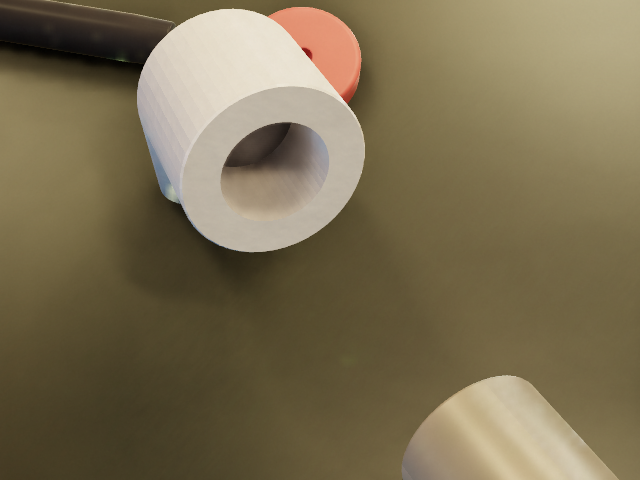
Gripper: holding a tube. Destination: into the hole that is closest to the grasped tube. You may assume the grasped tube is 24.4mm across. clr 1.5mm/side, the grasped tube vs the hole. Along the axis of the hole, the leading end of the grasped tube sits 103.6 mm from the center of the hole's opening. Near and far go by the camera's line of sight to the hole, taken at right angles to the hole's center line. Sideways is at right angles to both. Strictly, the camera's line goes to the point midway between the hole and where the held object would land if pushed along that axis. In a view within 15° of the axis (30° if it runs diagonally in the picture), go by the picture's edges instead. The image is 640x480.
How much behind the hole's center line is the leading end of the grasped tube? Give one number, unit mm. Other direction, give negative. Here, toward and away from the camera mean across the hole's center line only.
-18

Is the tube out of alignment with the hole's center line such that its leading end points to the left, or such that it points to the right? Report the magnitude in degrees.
4.6 degrees left

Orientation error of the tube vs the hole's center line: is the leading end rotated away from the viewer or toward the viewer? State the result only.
Toward

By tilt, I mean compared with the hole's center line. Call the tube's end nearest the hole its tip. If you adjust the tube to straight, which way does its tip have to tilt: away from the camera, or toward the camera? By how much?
Away from the camera, 3.3 degrees
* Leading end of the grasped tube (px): [470, 437]
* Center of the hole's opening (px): [275, 173]
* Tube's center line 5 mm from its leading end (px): [489, 460]
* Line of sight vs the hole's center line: 37.7 degrees
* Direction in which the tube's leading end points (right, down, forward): [-0.45, -0.55, 0.70]
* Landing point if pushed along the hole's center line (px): [253, 113]
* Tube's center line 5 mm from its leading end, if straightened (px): [486, 461]
